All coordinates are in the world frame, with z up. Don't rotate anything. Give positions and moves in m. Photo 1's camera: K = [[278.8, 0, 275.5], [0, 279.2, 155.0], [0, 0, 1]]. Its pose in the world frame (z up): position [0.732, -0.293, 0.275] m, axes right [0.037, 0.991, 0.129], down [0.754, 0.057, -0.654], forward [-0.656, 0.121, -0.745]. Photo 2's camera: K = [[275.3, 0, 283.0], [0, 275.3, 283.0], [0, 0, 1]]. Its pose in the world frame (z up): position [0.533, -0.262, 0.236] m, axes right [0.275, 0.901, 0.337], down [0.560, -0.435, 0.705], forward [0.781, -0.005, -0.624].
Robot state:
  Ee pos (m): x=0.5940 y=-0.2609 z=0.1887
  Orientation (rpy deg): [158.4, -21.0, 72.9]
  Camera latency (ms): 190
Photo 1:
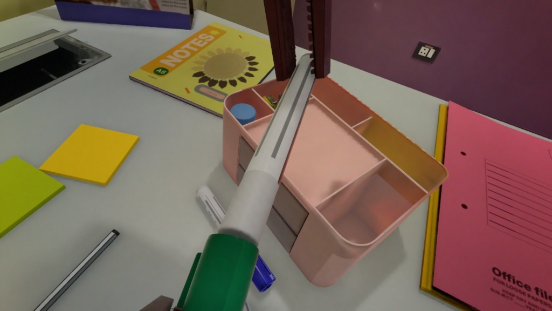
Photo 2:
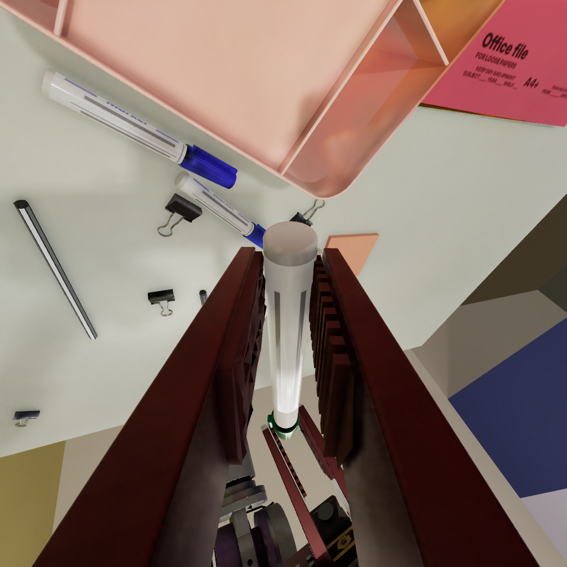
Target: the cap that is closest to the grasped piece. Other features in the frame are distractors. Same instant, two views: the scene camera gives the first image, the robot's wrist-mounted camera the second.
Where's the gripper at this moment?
x=0.5940 y=-0.2609 z=0.1887
